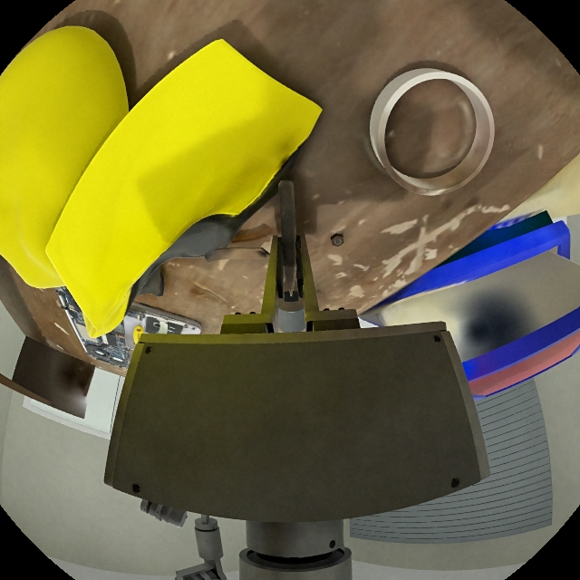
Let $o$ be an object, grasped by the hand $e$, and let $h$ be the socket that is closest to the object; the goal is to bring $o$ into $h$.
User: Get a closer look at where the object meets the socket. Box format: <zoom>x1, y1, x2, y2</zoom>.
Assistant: <zoom>250, 250, 350, 350</zoom>
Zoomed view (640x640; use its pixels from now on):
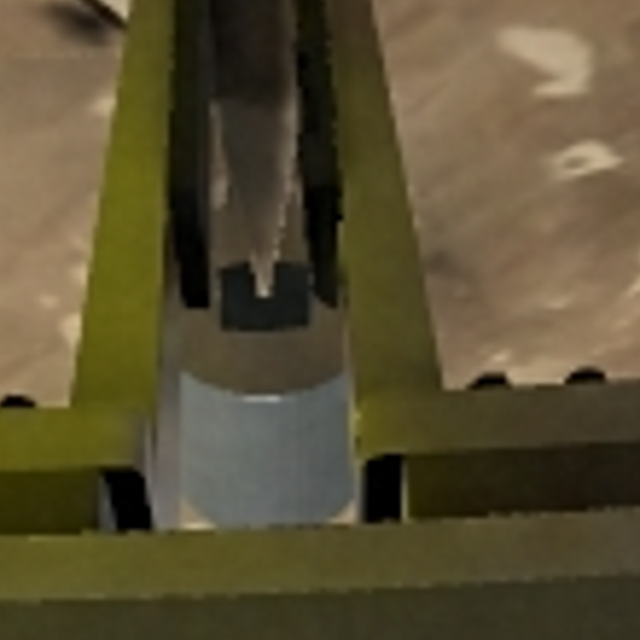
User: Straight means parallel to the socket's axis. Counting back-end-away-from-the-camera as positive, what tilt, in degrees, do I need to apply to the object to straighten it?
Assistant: -8.9 degrees
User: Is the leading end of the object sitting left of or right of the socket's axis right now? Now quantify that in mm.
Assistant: right, 1 mm
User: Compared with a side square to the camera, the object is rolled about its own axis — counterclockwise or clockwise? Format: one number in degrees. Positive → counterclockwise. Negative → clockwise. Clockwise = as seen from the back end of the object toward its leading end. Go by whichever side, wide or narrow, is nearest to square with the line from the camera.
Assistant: -12.0
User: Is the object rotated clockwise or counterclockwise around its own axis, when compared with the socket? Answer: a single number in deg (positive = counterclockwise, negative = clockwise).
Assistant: -11.9
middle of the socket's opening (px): (265,294)
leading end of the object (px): (269,276)
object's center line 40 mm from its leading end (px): (257,56)
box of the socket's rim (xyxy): [217, 259, 315, 331]
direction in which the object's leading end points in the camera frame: [0.04, 0.71, 0.70]
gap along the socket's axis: 5 mm
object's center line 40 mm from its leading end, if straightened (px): (264,89)
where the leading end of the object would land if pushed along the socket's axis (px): (269,296)
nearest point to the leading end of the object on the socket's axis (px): (264,274)
